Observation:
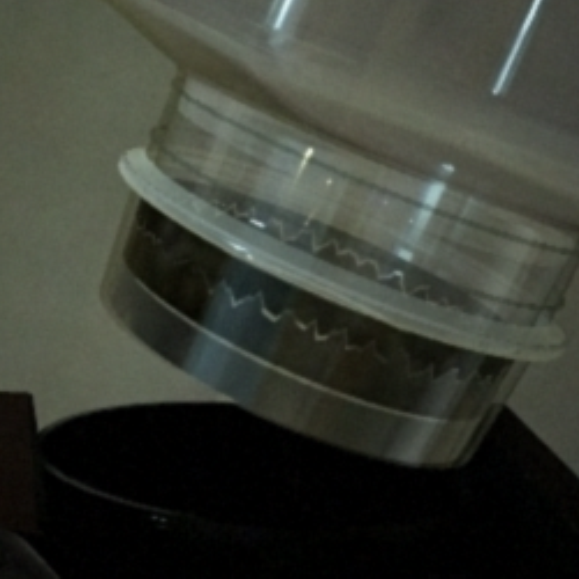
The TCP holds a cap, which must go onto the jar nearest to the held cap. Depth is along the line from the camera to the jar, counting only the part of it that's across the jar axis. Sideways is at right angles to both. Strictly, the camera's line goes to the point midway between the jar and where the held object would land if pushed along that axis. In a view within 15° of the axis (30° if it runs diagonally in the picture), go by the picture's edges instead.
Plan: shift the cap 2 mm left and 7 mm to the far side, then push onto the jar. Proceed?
Not yet. Tilt the cap's back end 21° left and 3° to the far side, pivoting on its leading end. Then make that move, and push it straight on.
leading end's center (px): [255, 454]
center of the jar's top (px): [281, 362]
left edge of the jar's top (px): [102, 280]
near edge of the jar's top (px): [255, 416]
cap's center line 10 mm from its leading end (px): [251, 535]
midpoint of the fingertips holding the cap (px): [236, 455]
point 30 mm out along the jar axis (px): [189, 566]
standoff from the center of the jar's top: 10 mm
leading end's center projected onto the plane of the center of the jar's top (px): [288, 381]
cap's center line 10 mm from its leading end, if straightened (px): [222, 525]
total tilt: 21°
